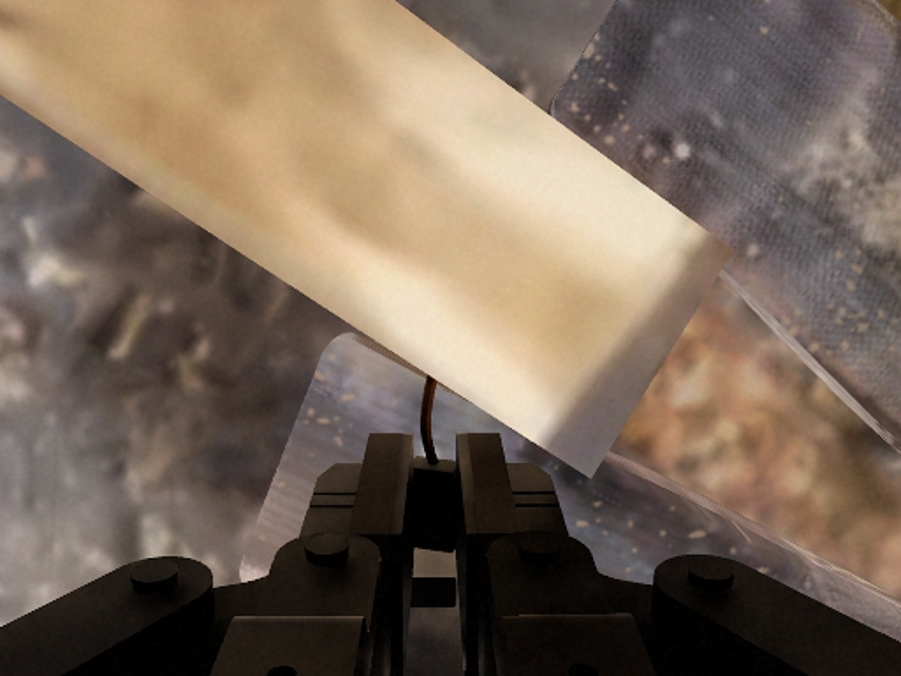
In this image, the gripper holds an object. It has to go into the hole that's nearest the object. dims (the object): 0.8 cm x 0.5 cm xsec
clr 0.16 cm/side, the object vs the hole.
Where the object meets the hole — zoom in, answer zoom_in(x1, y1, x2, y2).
zoom_in(260, 350, 560, 650)
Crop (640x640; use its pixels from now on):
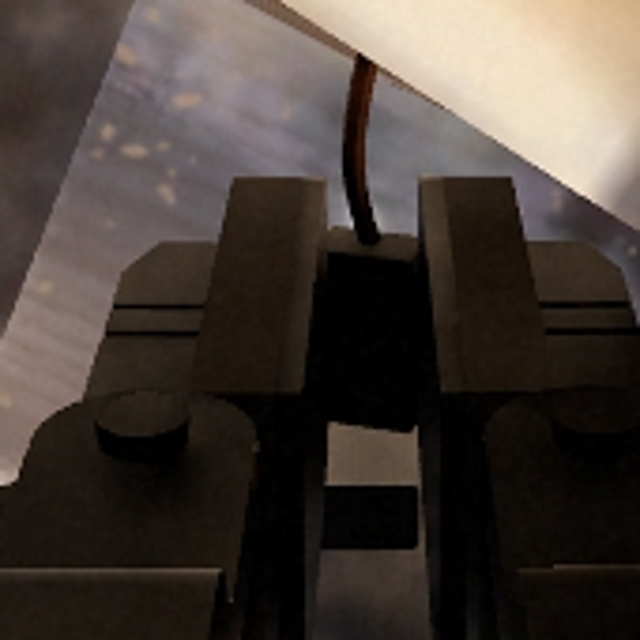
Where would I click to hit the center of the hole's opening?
(345, 517)
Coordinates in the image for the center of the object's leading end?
(371, 414)
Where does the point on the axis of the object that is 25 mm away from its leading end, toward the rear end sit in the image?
(370, 100)
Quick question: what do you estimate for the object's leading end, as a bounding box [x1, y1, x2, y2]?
[309, 392, 431, 436]
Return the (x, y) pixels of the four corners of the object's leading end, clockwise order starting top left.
(331, 392), (431, 406), (412, 436), (309, 421)
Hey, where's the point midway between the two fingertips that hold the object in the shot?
(372, 340)
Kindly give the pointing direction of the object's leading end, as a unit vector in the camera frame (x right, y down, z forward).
[0.00, 0.96, 0.28]
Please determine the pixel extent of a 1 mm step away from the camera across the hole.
7.9
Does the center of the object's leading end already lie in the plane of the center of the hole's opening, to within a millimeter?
No
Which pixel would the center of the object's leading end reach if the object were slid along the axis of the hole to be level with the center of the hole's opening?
(372, 490)
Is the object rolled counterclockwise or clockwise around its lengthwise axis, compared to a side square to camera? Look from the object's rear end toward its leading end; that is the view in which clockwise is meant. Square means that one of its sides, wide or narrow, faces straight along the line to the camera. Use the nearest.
Clockwise
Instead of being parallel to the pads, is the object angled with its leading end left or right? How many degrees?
0.0 degrees
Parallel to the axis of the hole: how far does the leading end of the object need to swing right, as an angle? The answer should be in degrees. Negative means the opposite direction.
0.7
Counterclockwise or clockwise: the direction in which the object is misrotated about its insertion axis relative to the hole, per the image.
clockwise
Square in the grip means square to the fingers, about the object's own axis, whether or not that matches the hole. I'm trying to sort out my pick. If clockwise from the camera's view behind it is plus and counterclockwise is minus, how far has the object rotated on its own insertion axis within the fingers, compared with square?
18.1°
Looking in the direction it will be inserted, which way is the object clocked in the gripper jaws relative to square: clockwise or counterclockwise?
Clockwise
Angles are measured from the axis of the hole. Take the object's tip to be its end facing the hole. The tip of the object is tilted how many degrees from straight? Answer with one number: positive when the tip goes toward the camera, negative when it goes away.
+5.2°
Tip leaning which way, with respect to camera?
Toward the camera.
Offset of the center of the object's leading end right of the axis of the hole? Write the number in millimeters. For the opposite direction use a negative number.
2.1
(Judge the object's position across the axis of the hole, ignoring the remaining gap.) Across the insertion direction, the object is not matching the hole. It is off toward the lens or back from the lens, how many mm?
Back from the lens, 3.4 mm.
